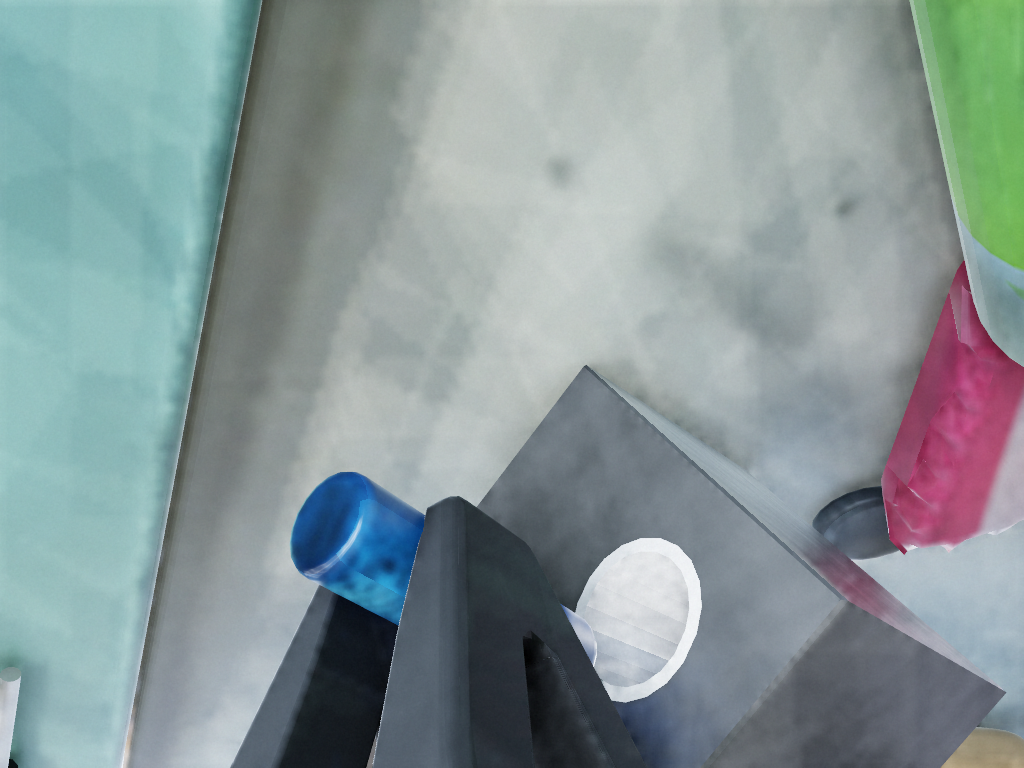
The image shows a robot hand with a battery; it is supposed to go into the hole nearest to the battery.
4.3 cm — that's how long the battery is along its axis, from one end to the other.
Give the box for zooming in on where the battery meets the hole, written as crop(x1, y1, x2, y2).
crop(230, 198, 800, 768)
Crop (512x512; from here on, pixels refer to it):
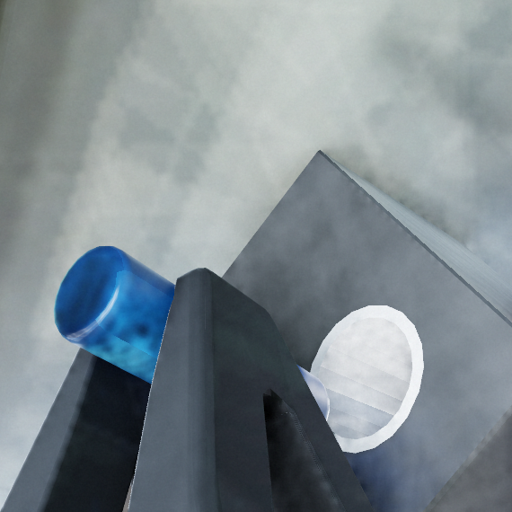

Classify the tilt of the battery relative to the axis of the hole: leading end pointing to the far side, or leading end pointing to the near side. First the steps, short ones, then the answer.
Leading end at (300, 414)
30 mm back along its center line: (160, 336)
If it were straight, that would be at (130, 352)
The difference has a component of 19.8 px to the near side
At about 5.33 px/mm, that's 19.8 / 5.33 = 3.7 mm
Its rear end leans asin(3.7 / 30) = 7° that way, so its leading end points to the far side
Answer: Far side

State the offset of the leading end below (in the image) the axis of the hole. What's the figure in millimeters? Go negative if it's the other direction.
7.6

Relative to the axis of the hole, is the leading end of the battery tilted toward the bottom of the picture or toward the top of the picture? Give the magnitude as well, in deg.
Down, 6°

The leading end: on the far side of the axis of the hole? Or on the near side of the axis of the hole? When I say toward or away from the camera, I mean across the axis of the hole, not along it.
Far side
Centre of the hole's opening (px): (362, 376)
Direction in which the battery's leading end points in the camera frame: [0.55, 0.48, 0.68]
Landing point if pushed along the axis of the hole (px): (310, 418)
